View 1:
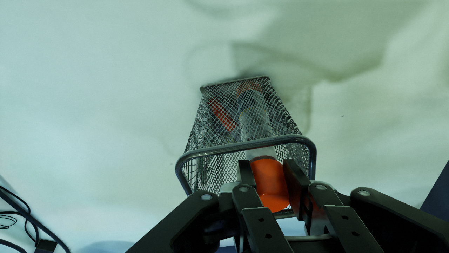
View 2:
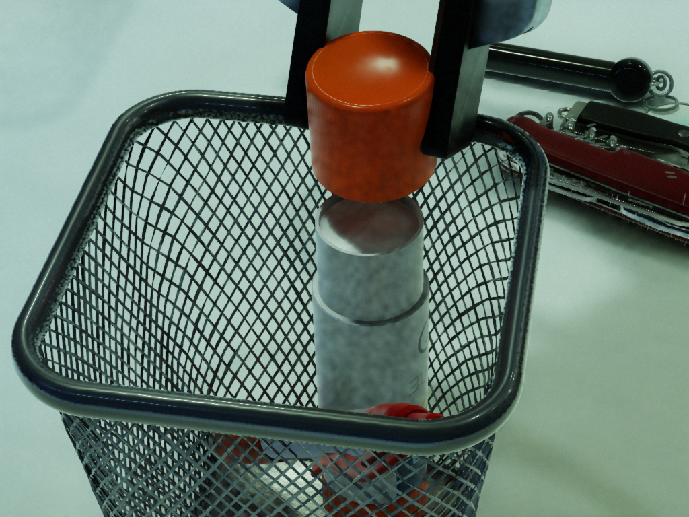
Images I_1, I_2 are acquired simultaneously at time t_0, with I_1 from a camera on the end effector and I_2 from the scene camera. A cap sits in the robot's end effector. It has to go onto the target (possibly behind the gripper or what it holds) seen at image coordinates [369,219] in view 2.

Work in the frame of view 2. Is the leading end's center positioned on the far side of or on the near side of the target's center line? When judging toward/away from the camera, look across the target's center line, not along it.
Far side
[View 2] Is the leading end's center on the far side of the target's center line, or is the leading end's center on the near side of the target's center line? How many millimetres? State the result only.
8 mm to the far side
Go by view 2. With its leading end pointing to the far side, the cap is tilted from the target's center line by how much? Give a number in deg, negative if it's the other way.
4
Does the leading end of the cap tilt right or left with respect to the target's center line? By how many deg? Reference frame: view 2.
1° right
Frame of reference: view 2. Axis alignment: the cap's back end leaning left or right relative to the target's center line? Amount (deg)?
1° left
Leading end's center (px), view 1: (263, 170)
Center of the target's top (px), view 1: (262, 165)
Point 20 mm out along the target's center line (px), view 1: (266, 188)
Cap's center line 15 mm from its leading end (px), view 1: (266, 189)
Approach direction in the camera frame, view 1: [-0.03, -0.67, 0.74]
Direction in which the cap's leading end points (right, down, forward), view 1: [-0.04, -0.72, 0.70]
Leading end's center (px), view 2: (374, 160)
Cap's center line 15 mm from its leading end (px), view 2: (371, 106)
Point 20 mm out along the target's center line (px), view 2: (368, 146)
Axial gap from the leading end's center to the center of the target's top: 10 mm
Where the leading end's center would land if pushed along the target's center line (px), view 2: (374, 196)
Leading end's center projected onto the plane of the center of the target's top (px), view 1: (261, 159)
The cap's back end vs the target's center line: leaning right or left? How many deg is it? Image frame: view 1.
1° left
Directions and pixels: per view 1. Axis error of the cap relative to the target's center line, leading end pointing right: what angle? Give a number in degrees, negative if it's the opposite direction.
1
